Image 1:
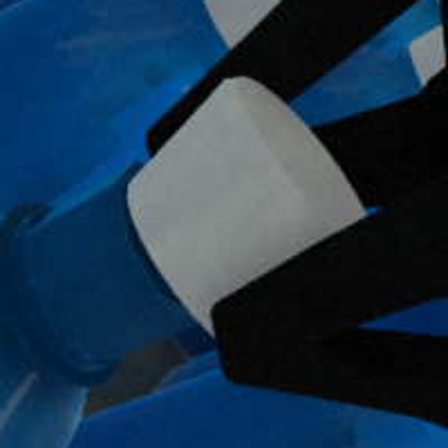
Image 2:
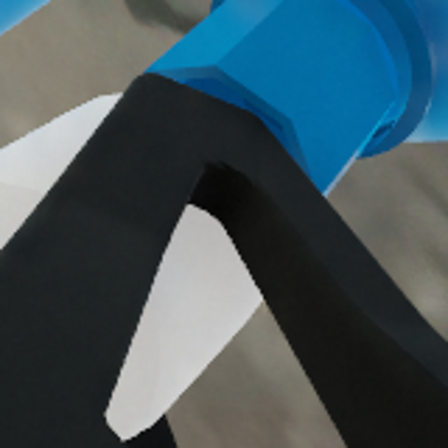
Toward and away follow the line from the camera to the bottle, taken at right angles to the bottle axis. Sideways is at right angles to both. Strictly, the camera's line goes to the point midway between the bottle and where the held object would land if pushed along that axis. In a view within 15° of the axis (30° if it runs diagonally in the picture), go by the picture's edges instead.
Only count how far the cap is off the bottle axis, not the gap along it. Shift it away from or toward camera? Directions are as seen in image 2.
Toward

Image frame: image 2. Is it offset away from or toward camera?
Away

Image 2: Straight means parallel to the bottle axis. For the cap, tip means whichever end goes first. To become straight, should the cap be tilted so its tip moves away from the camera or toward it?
It should be tilted so its tip moves toward the camera.
